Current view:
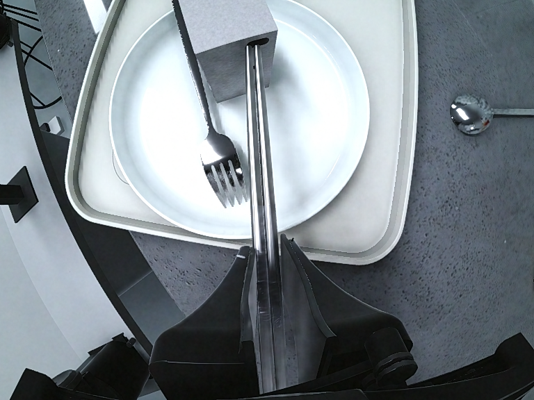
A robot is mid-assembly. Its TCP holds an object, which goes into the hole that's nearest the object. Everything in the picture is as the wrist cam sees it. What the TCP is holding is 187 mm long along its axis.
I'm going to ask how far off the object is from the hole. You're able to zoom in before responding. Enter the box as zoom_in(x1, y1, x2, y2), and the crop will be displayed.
zoom_in(200, 30, 300, 130)
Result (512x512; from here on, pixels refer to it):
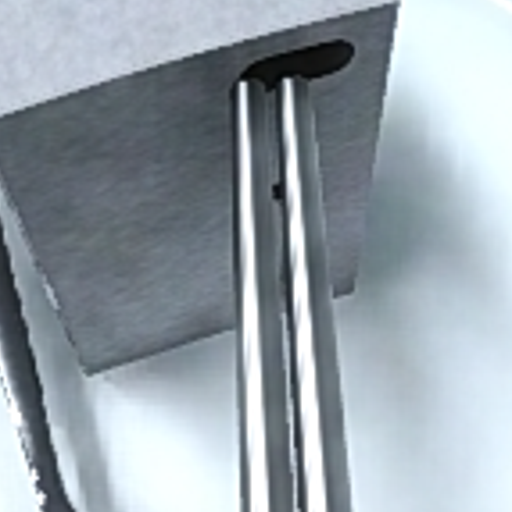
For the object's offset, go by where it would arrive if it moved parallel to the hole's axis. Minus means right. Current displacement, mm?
3 mm
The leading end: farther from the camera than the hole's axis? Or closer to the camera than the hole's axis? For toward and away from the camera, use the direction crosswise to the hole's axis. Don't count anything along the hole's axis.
Closer
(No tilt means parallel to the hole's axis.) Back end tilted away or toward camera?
toward
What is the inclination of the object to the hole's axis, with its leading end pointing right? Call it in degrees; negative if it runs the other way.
15
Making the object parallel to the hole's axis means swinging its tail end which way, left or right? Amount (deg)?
Right, 15°
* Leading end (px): (270, 81)
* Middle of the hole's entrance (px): (296, 67)
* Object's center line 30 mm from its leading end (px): (288, 383)
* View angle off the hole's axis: 62°
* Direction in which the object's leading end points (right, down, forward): [-0.06, -1.00, -0.06]
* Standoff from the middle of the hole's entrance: 2 mm
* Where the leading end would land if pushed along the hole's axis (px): (264, 67)
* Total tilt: 15°
